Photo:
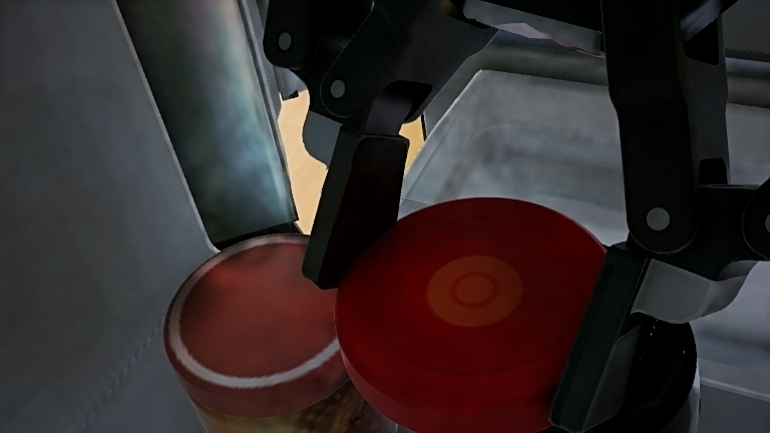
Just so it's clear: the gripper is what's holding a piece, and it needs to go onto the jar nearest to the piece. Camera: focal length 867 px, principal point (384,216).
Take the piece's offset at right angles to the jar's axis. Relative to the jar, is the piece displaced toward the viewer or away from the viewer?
Toward the viewer

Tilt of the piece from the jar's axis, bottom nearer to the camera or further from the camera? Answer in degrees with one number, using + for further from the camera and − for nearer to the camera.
-0.8

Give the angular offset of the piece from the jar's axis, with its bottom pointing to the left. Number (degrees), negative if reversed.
-1.3

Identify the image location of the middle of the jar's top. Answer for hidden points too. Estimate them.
(552,322)

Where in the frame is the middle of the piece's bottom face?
(478,322)

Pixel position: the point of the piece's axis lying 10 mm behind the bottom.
(474,292)

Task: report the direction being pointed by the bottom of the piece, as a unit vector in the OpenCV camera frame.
[0.16, 0.73, 0.67]

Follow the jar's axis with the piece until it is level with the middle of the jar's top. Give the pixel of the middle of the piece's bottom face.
(479,329)

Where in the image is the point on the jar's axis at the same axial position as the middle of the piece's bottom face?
(552,315)

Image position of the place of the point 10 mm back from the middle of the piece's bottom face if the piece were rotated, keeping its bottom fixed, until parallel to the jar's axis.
(475,293)
